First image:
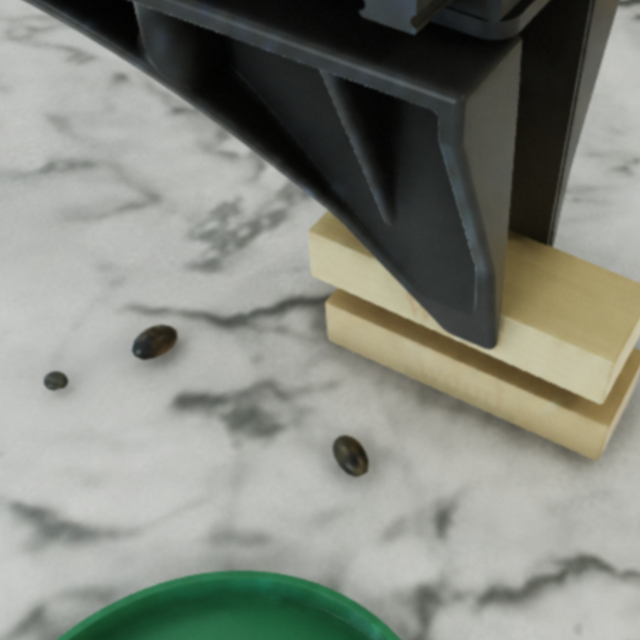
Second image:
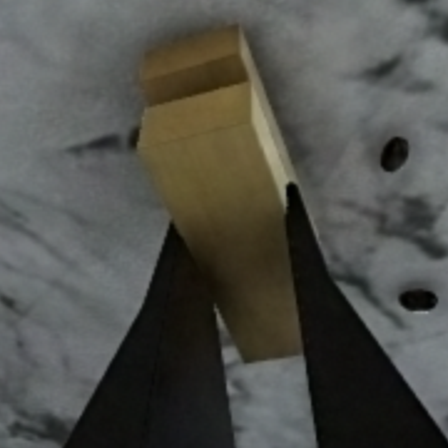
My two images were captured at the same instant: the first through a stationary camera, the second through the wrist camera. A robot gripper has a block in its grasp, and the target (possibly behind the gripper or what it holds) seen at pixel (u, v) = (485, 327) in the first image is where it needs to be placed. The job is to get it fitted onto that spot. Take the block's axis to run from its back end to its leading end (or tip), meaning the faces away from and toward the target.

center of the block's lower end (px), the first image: (476, 303)
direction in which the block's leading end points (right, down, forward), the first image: [-0.11, 0.65, 0.75]
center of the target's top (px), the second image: (238, 185)
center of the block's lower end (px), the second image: (247, 213)
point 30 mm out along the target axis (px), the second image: (240, 276)
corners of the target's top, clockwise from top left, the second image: (135, 81), (241, 50), (325, 273), (237, 292)
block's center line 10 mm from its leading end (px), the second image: (247, 243)
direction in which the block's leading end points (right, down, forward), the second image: [0.07, -0.54, 0.84]
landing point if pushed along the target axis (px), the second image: (246, 191)
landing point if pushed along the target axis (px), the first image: (473, 326)
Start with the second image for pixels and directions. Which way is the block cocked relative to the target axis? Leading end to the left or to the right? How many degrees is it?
1.2° right
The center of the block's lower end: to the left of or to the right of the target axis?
right
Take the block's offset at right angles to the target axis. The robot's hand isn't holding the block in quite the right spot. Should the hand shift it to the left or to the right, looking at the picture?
It should shift it to the left.
